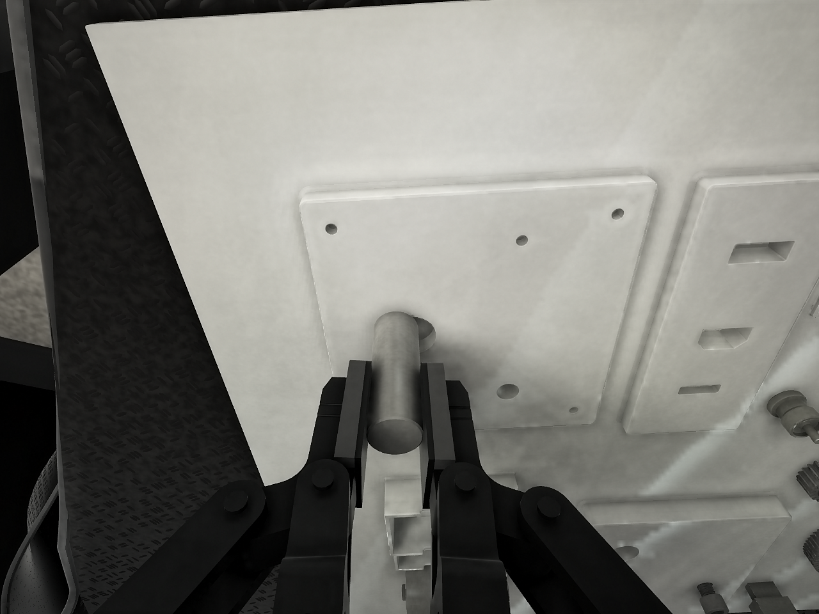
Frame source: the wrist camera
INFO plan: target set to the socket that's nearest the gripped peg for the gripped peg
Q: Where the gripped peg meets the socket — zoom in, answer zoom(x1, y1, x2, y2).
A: zoom(280, 270, 510, 500)
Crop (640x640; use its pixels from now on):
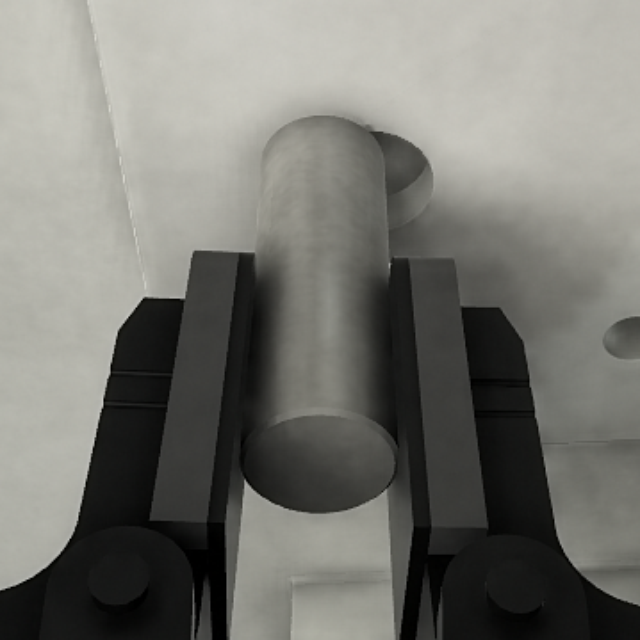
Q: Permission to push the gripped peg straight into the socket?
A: Not yet. Shift the gripped peg 6.1 mm right and 4.4 mm to the far side. Then guide it straight in.
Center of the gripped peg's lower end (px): [322, 162]
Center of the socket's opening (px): [368, 183]
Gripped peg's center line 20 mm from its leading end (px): [321, 266]
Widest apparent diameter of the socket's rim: 128 px
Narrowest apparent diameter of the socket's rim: 99 px
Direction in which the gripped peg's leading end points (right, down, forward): [-0.02, -0.58, 0.82]
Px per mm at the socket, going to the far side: 5.8
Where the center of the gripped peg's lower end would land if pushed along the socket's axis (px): [322, 158]
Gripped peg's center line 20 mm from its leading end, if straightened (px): [321, 266]
